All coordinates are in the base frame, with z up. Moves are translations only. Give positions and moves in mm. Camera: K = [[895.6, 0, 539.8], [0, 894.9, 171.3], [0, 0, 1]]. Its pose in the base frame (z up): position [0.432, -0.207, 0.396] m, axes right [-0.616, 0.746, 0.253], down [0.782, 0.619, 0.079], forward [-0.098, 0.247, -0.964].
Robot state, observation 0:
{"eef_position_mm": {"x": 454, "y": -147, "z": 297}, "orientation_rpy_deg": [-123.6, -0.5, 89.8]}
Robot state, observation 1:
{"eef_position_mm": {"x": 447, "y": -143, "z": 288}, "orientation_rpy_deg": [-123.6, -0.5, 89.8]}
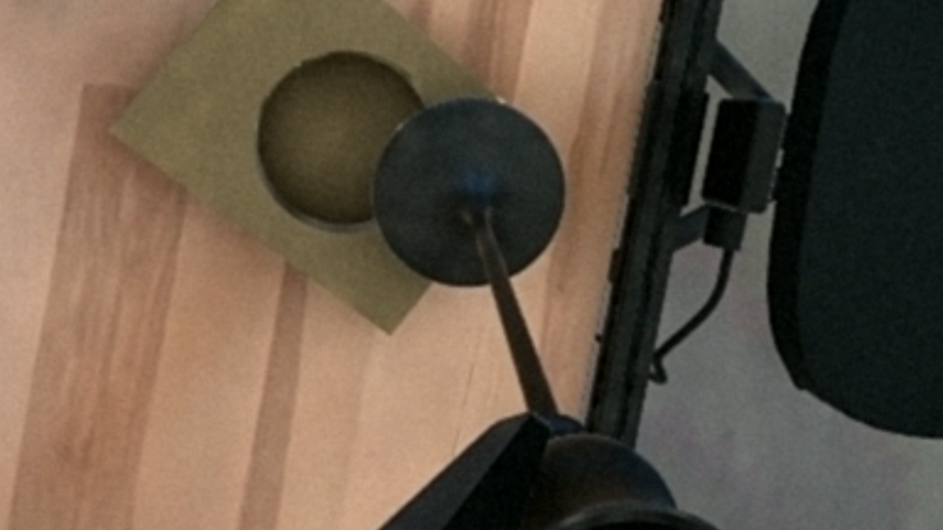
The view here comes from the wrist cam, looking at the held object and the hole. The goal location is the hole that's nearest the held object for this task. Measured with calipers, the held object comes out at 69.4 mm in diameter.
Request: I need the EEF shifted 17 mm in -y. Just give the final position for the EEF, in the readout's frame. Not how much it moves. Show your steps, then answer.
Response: Now at {"x": 447, "y": -143, "z": 288}
Move by {"x": 0, "y": -17, "z": 0}
x: 447 + 0 = 447
y: -143 - 17 = -160
z: 288 + 0 = 288
=> {"x": 447, "y": -160, "z": 288}
